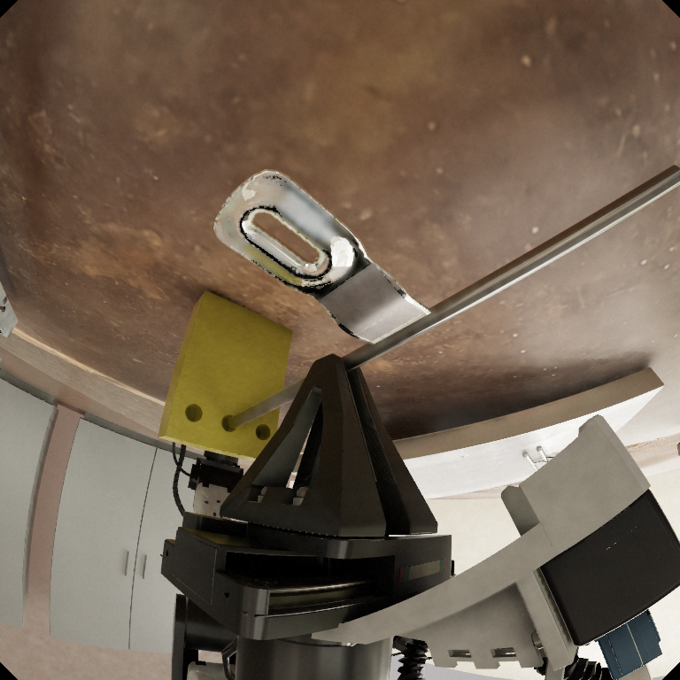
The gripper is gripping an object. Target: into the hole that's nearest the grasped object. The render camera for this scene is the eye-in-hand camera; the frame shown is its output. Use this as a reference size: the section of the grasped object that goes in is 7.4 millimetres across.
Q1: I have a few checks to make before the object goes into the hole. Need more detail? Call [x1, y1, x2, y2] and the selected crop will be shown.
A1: [200, 380, 300, 480]
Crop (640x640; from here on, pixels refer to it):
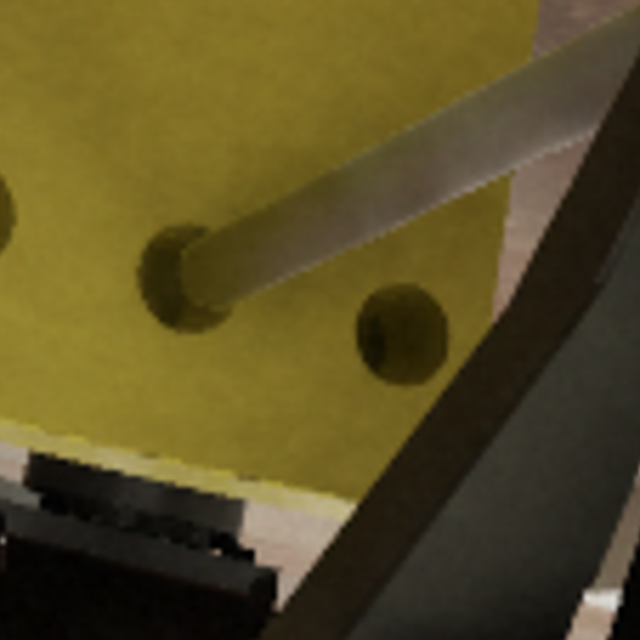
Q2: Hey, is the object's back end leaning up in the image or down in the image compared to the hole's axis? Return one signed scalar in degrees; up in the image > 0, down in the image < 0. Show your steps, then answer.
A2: Leading end at (205, 277)
50 mm back along its center line: (503, 125)
If it were straight, that would be at (437, 227)
The difference has a component of 86.8 px up in the image
At about 12.21 px/mm, that's 86.8 / 12.21 = 7.1 mm
Its back end leans asin(7.1 / 50) = 8° that way, so its leading end points down in the image
Final answer: 8
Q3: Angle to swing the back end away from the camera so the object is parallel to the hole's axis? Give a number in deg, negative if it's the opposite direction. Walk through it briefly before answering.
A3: Leading end at (205, 277)
50 mm back along its center line: (503, 125)
If it were straight, that would be at (437, 227)
The difference has a component of 96.1 px away from the camera
At about 10.49 px/mm, that's 96.1 / 10.49 = 9.2 mm
Its back end leans asin(9.2 / 50) = 11° that way, so its leading end points toward the camera
Final answer: -11
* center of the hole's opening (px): (189, 278)
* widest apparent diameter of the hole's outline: 113 px
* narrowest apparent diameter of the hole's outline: 102 px
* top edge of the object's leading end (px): (194, 242)
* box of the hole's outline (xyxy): [137, 223, 240, 334]
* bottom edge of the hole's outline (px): (202, 333)
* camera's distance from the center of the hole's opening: 21.8 cm
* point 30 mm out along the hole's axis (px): (310, 253)
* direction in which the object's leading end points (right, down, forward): [-0.73, 0.43, 0.53]
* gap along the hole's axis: 4.8 mm
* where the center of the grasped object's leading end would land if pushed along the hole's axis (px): (188, 280)
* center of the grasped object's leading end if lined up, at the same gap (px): (206, 275)
